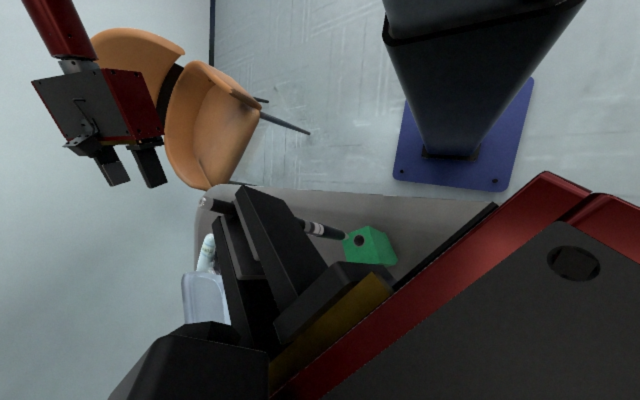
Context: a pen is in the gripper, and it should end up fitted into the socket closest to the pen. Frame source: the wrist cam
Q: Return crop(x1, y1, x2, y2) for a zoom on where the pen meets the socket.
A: crop(300, 190, 400, 290)
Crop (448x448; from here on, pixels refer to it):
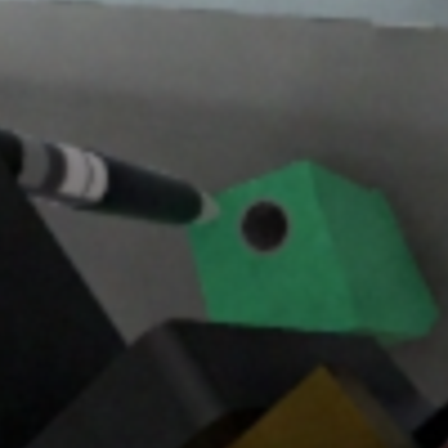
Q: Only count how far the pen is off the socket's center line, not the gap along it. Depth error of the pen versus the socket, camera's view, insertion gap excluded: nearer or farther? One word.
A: farther
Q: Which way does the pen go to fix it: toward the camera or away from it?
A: Toward the camera, 3.3 mm.
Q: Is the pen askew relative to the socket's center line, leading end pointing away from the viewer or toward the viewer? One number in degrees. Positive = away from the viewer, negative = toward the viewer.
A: 1
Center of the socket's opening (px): (264, 226)
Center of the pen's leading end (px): (215, 211)
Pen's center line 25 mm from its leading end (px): (160, 198)
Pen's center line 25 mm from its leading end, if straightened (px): (159, 194)
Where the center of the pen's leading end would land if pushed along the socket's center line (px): (252, 222)
